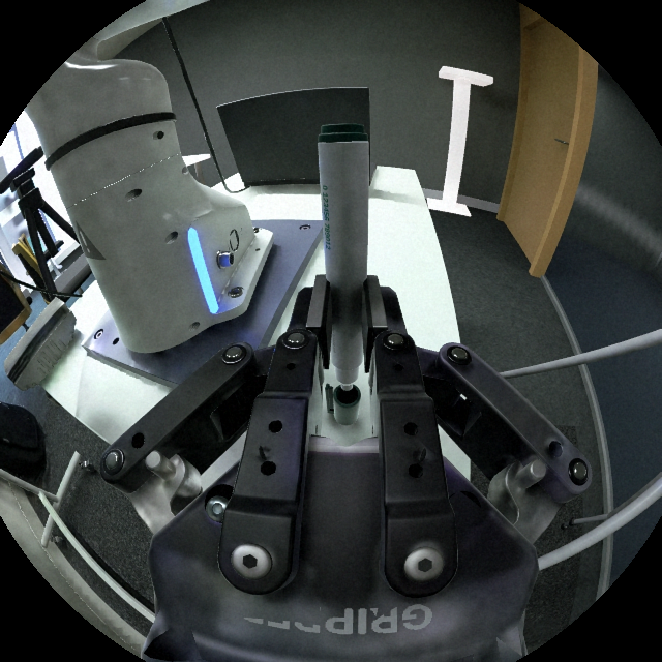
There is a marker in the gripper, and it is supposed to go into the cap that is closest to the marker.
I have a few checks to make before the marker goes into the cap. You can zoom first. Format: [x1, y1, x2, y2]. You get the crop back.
[290, 340, 400, 450]
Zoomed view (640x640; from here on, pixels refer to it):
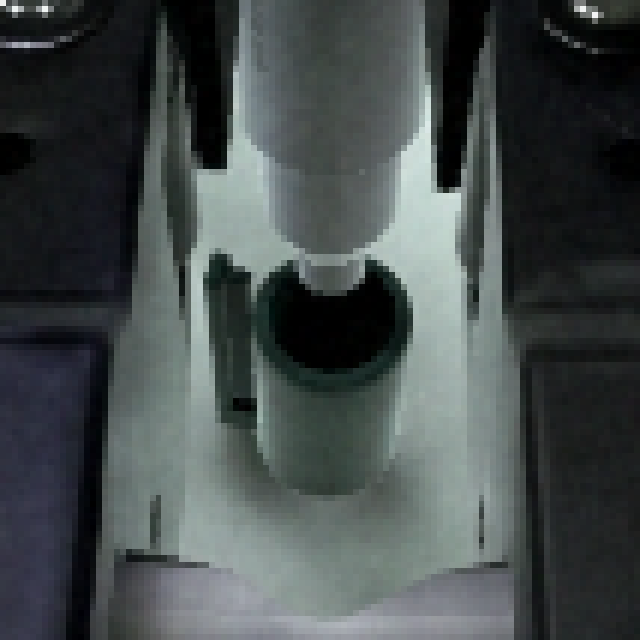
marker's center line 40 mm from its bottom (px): [331, 27]
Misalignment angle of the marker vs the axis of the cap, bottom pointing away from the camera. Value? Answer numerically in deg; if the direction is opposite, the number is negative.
-5
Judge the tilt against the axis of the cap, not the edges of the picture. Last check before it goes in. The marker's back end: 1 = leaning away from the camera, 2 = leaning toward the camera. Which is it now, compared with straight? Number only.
1
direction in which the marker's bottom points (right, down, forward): [0.04, 0.74, 0.67]
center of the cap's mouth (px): [332, 315]
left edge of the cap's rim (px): [267, 314]
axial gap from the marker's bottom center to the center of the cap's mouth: 2.0 mm
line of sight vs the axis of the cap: 28°
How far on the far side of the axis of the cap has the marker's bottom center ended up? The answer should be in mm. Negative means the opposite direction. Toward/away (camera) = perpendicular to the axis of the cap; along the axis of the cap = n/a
2.0
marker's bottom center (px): [330, 289]
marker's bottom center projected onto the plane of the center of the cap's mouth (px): [330, 299]
